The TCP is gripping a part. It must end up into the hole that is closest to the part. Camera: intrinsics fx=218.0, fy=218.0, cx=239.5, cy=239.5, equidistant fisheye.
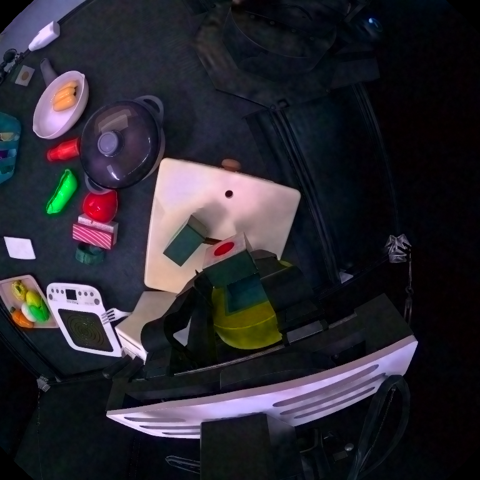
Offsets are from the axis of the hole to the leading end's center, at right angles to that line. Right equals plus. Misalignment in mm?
-3 mm
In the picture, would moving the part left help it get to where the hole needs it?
No
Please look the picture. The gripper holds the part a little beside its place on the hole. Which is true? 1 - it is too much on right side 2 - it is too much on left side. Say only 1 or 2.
2
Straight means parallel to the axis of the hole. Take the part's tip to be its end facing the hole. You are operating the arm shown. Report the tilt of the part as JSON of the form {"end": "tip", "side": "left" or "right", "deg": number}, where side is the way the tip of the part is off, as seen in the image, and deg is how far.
{"end": "tip", "side": "right", "deg": 4}
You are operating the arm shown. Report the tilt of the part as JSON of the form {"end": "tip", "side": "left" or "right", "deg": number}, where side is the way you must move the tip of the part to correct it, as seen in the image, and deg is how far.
{"end": "tip", "side": "left", "deg": 4}
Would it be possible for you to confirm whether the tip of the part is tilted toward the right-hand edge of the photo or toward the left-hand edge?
It is tilted toward the right-hand edge.
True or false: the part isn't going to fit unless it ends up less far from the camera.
True
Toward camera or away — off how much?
16 mm away from the camera.
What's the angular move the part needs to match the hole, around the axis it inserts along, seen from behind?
4 degrees counterclockwise
